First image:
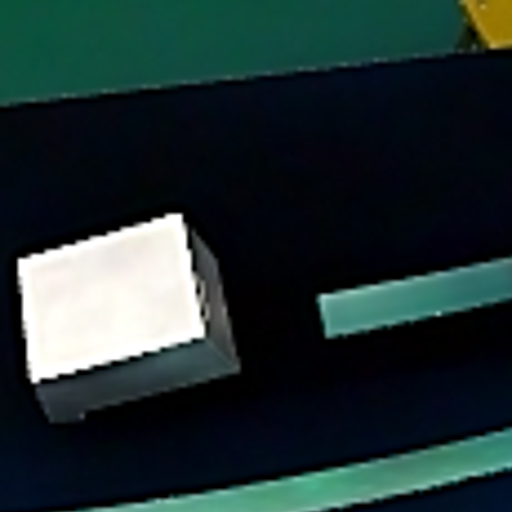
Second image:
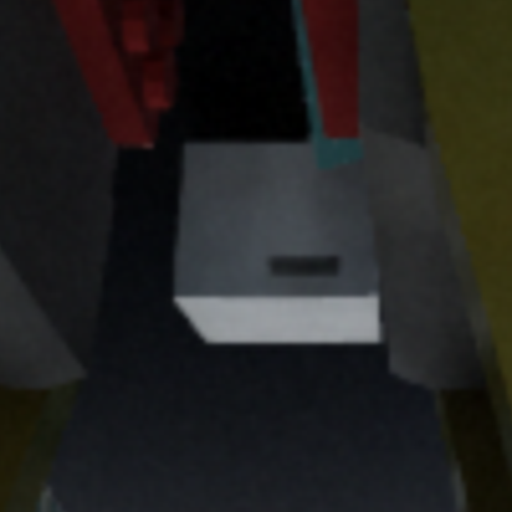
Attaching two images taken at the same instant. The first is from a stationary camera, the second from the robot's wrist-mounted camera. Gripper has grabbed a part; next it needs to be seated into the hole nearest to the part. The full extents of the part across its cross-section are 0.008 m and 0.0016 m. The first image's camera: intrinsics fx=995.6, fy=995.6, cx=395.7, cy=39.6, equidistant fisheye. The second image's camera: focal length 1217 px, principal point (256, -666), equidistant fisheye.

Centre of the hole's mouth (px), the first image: (203, 297)
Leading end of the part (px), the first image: (321, 317)
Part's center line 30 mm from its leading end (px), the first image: (472, 286)
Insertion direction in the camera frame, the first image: [-0.95, 0.30, -0.05]
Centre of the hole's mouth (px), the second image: (302, 266)
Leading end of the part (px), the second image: (350, 156)
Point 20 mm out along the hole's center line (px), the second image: (291, 225)
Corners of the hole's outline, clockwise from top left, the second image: (266, 257), (339, 256), (339, 274), (265, 275)
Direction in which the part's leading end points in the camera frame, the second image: [0.11, 0.97, 0.20]
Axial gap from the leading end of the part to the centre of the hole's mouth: 18.8 mm
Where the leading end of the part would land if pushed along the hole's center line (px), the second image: (355, 202)
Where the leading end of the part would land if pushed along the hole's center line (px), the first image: (224, 345)
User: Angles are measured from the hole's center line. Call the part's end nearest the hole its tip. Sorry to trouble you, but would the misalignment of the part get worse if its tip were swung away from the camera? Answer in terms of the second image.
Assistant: No
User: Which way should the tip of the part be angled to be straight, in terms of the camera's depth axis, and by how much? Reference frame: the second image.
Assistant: Away from the camera, 21°
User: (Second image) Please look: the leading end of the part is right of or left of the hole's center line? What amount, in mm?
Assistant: Right, 7.7 mm
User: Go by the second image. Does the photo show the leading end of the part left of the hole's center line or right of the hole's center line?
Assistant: Right
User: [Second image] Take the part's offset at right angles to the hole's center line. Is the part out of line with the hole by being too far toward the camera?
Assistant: No
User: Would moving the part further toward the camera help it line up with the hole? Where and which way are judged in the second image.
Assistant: Yes
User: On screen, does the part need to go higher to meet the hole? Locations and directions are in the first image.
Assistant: Yes
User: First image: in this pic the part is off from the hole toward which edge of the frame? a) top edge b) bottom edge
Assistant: b
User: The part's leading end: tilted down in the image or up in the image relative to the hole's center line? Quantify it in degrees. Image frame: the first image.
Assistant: Up, 6°
